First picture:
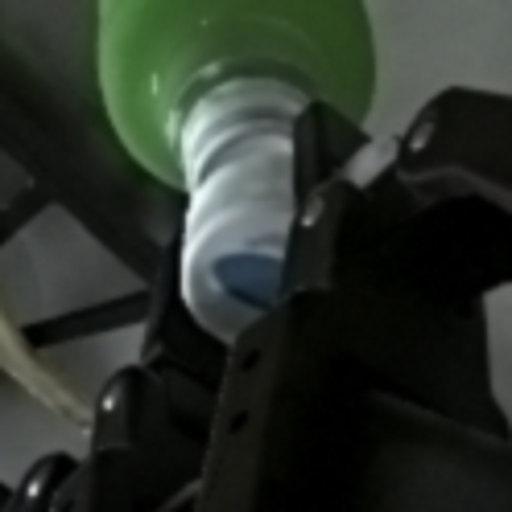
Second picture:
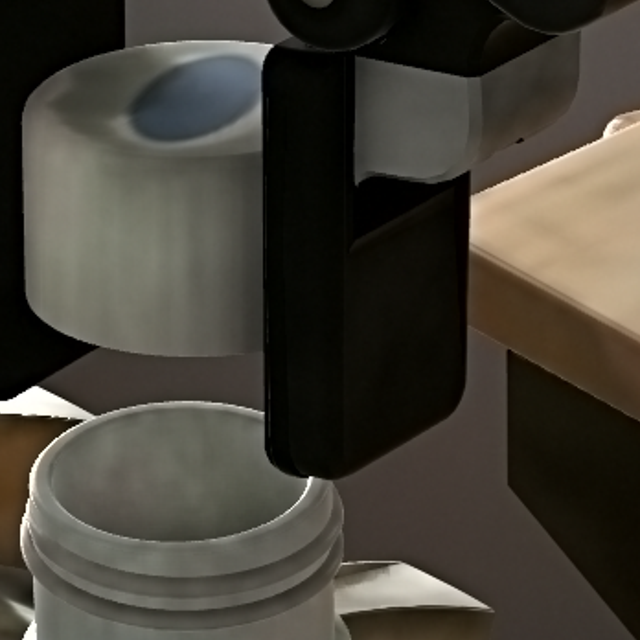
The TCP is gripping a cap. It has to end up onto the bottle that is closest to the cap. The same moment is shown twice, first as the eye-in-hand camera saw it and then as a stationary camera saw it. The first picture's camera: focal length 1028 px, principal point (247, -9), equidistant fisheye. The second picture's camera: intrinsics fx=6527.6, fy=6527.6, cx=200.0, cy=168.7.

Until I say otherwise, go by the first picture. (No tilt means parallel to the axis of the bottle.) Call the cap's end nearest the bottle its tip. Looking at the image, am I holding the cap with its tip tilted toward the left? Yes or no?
No

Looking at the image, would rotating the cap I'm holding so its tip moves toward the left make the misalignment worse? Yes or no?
No

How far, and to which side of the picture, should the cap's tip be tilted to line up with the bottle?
6° to the left

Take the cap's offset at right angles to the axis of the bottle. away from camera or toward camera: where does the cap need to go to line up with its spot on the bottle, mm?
away from camera, 2.3 mm

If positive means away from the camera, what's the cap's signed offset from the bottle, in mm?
-2.3 mm

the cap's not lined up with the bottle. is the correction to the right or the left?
to the left

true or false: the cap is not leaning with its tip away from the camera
false
